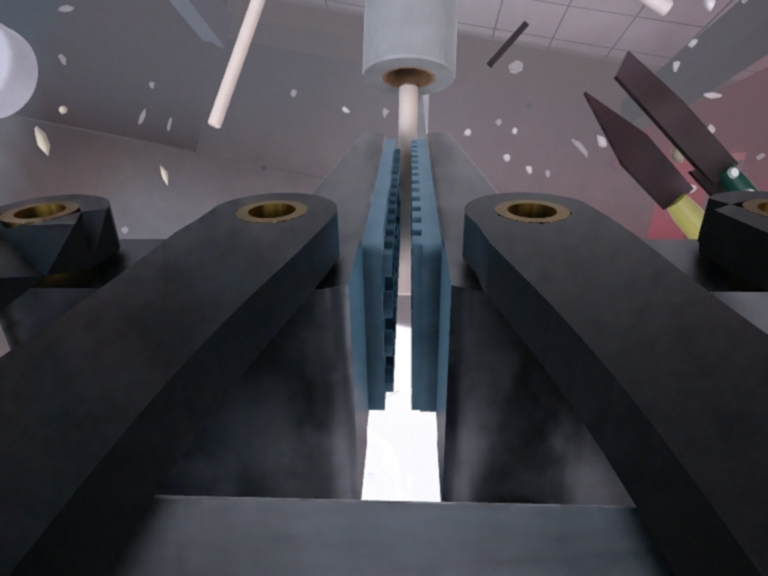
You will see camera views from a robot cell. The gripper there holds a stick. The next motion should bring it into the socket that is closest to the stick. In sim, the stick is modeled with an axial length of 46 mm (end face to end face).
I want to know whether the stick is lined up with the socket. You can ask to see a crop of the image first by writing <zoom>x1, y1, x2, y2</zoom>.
<zoom>310, 30, 500, 220</zoom>
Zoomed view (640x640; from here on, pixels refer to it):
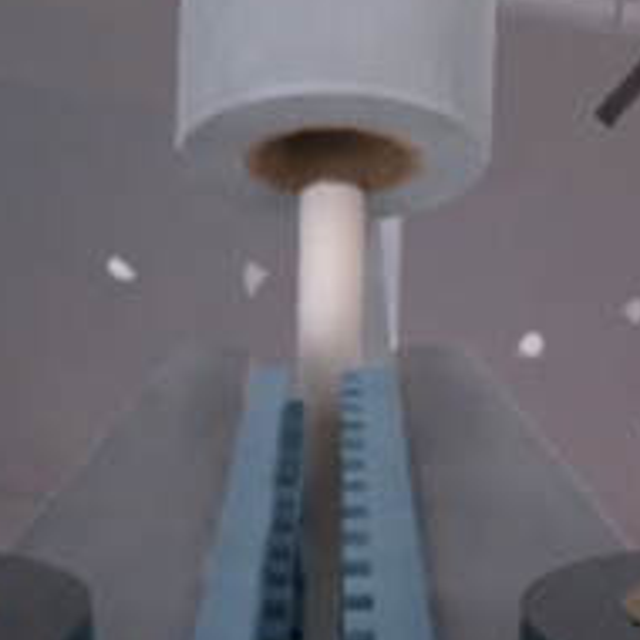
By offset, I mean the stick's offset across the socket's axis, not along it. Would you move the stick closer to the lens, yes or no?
Yes
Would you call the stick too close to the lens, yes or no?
No
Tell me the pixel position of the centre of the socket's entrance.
[332, 162]
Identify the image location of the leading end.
[332, 188]
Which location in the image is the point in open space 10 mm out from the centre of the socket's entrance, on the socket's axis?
[327, 319]
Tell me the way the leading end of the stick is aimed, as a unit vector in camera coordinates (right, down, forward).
[0.02, -1.00, -0.01]
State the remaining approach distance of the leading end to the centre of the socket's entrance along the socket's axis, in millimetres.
0.2 mm
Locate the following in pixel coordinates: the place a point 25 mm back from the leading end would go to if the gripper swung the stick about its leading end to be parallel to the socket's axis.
[319, 569]
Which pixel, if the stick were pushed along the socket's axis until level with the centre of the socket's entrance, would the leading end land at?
[332, 185]
